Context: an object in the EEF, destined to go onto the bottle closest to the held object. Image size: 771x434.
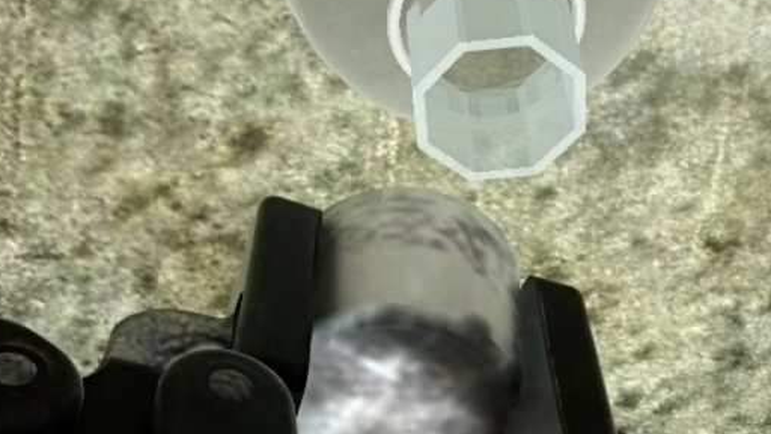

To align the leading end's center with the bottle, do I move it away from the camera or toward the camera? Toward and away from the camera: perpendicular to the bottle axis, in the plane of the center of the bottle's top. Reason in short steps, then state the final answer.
Leading end at (404, 280), bottle at (499, 111)
Gap along the axis ≈ 16.4 mm
Pushed straight on, it lands at (400, 198)
Its miss has a component of 76.1 px away from the camera
Scale that way ≈ 6.16 px/mm
Offset = 76.1 / 6.16 = 12.4 mm
Final answer: Toward

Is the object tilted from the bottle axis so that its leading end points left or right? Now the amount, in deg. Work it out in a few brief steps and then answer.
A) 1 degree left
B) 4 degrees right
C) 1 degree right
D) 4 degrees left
Leading end at (404, 280)
20 mm back along its center line: (396, 392)
If it were straight, that would be at (410, 397)
The difference has a component of 13.5 px left
At about 8.83 px/mm, that's 13.5 / 8.83 = 1.5 mm
Its rear end leans asin(1.5 / 20) = 4° that way, so its leading end points right
Final answer: B

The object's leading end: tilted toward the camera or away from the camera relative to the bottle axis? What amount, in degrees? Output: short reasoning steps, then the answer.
If it were straight, the object would be seen about 42° from end-on
It's seen about 40° from end-on
Its rear end leans 42 - 40 = 2° toward the camera, so its leading end points away from the camera
Final answer: Away, 2 degrees
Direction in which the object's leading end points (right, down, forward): [0.07, -0.61, 0.79]
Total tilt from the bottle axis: 5 degrees
